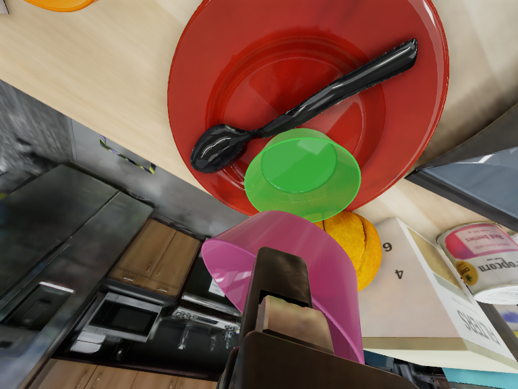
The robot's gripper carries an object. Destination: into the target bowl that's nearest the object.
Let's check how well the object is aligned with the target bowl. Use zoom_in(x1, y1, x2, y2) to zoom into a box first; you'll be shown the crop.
zoom_in(180, 90, 410, 320)
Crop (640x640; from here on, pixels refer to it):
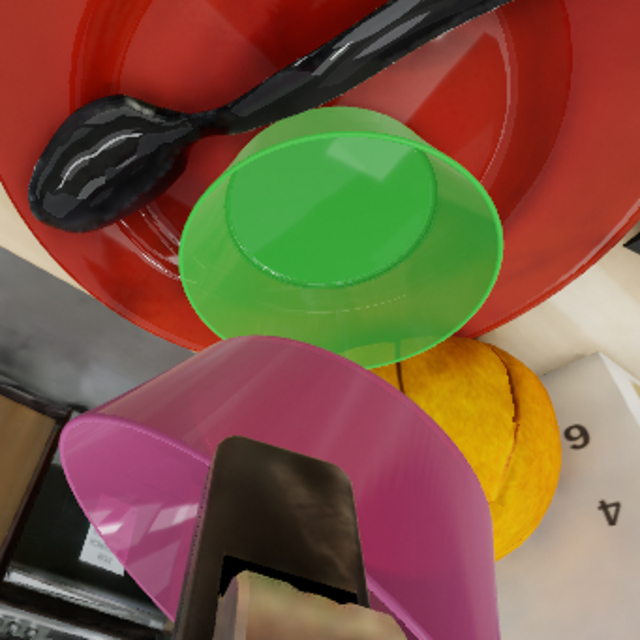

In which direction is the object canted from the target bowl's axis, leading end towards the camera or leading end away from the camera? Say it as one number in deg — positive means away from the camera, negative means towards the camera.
11

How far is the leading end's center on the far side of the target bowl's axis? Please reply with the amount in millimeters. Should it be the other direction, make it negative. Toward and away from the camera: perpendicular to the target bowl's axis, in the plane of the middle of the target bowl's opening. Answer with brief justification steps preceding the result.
Leading end at [316, 458], target bowl at [329, 278]
Gap along the axis ≈ 66.8 mm
Pushed straight in, it lands at [313, 303]
Its miss has a component of 24.4 px away from the camera
Scale that way ≈ 1.78 px/mm
Offset = 24.4 / 1.78 = 13.7 mm
So: 13.7
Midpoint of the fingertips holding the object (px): [277, 474]
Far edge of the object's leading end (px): [311, 535]
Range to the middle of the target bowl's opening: 18.5 cm
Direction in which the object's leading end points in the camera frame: [0.57, -0.51, 0.64]
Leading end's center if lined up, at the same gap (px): [338, 436]
